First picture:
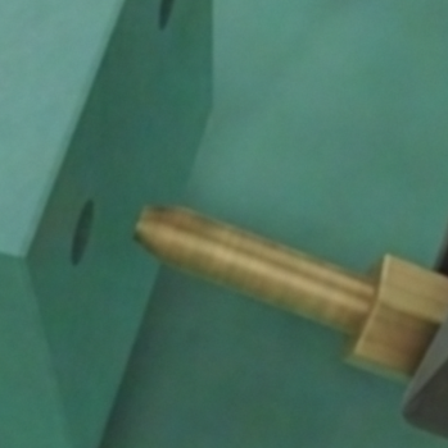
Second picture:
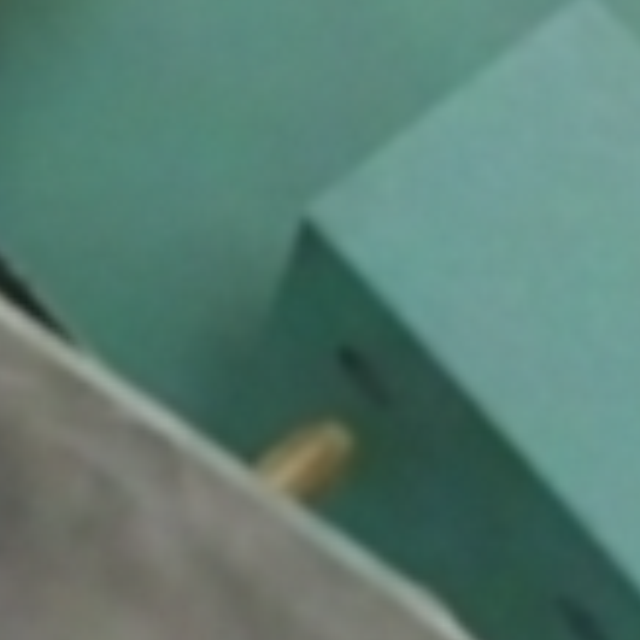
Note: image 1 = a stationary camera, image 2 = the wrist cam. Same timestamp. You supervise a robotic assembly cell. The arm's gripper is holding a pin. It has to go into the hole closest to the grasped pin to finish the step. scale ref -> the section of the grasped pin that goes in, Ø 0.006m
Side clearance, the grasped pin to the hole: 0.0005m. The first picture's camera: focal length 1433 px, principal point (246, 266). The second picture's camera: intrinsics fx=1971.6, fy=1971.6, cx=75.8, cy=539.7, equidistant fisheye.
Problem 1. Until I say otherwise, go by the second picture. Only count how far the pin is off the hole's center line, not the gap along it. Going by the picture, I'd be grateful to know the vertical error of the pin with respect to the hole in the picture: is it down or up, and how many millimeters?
Down, 2.9 mm
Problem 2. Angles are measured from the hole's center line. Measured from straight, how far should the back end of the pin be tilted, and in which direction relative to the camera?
14°, toward the camera
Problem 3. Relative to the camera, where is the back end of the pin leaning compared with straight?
Away from the camera
